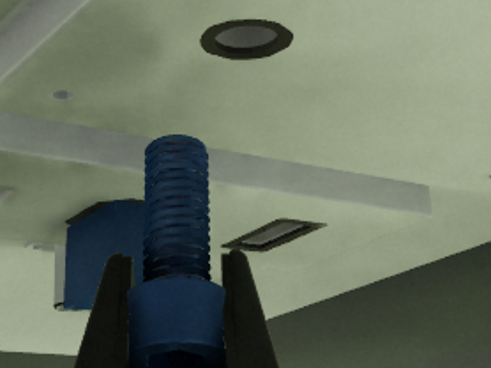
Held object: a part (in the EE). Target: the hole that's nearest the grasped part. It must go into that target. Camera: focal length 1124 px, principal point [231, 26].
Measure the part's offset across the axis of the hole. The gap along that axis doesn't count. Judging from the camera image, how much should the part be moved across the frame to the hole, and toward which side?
10.0 mm toward the right

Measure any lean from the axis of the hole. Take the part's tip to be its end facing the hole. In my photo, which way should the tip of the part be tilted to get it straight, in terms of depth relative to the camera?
Toward the camera

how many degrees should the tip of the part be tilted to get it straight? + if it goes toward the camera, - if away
+10°

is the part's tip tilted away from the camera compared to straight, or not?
yes
